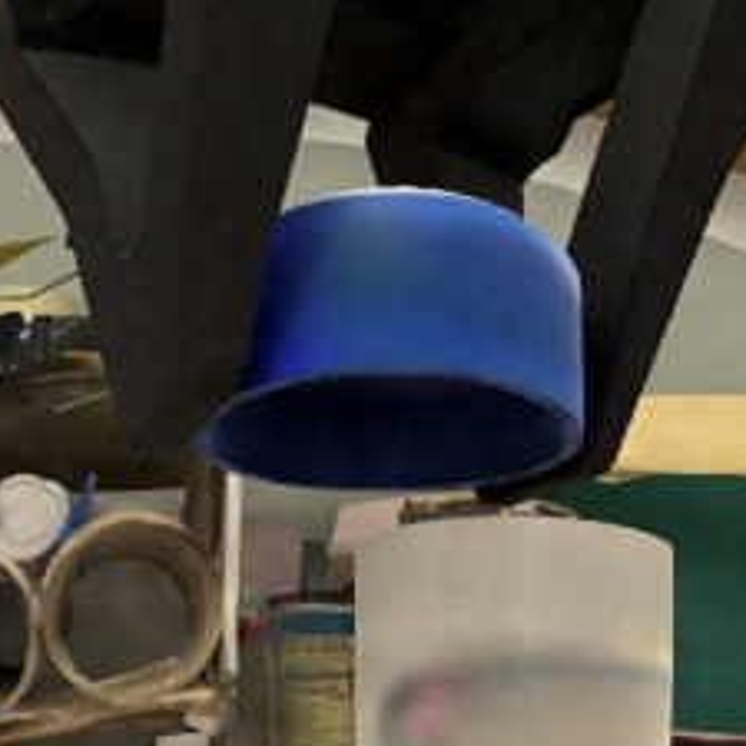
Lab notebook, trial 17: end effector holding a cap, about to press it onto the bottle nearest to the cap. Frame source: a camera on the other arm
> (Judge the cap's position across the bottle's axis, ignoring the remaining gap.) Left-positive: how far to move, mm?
-9.5 mm

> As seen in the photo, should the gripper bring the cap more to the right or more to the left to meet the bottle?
It should bring it more to the right.

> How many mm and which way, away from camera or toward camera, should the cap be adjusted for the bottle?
3.2 mm away from the camera.

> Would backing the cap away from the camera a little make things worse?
No

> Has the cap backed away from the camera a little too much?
No
